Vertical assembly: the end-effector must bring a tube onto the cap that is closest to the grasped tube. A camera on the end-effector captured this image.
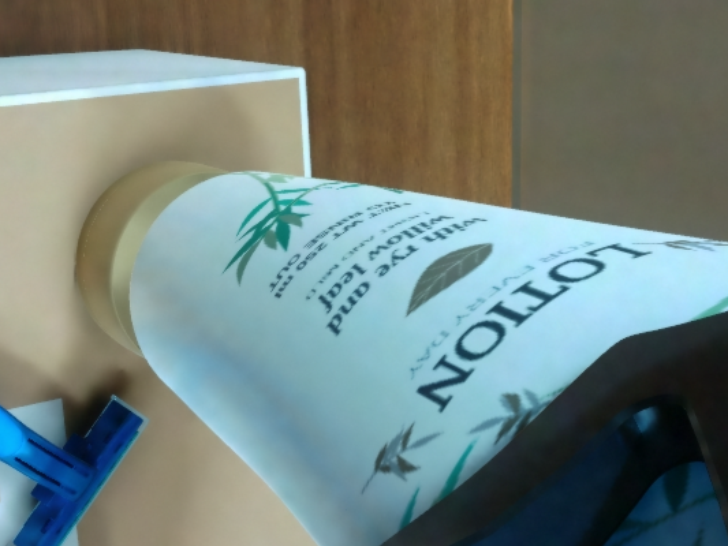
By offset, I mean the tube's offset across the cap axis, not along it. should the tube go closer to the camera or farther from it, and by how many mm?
farther from the camera, 8 mm
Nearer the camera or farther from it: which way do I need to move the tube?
Farther from it.
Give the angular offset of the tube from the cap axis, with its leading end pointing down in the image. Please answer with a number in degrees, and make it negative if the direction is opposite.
1
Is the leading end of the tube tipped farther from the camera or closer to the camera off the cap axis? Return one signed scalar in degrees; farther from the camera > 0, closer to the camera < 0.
9
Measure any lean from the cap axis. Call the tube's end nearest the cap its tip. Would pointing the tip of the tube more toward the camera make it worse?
No
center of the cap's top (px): [209, 274]
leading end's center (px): [246, 292]
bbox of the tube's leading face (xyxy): [127, 171, 357, 410]
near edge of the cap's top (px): [118, 237]
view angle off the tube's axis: 20°
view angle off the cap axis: 28°
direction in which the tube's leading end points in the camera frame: [-0.40, -0.13, 0.91]
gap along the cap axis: 33 mm
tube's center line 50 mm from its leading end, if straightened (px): [384, 349]
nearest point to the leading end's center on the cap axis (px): [280, 303]
